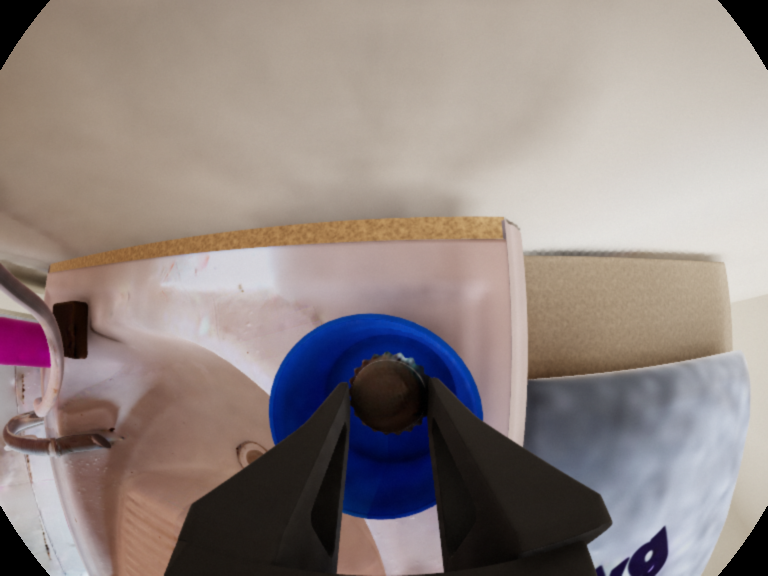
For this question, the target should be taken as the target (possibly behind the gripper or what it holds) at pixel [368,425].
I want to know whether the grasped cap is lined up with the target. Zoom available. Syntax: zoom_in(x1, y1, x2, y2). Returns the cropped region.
zoom_in(150, 116, 610, 576)
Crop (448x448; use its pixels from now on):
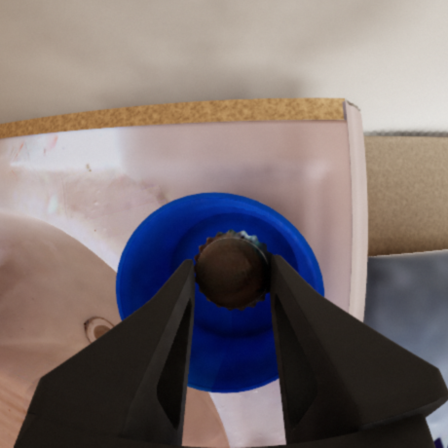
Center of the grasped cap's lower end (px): x=233, y=271
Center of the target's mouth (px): x=212, y=301
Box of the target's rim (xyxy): [119, 198, 318, 388]
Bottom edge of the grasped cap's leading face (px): x=234, y=311
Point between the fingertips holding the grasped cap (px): x=231, y=269
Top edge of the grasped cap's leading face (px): x=233, y=229
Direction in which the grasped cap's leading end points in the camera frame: [0.19, 0.11, 0.98]
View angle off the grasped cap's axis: 16.8°
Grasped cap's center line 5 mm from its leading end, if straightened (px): x=231, y=273
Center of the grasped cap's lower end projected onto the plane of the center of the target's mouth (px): x=236, y=268
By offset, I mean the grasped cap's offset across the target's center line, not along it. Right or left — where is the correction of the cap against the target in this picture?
Left
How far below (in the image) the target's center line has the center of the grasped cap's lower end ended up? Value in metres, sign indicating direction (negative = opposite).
-0.0152
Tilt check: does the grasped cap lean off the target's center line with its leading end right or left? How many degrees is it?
Right, 1.7°
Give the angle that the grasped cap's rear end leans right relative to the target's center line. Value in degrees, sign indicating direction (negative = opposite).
-1.7
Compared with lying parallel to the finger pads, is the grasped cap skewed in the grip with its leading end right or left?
Right
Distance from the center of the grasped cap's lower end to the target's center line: 0.0184 m
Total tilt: 4.4°
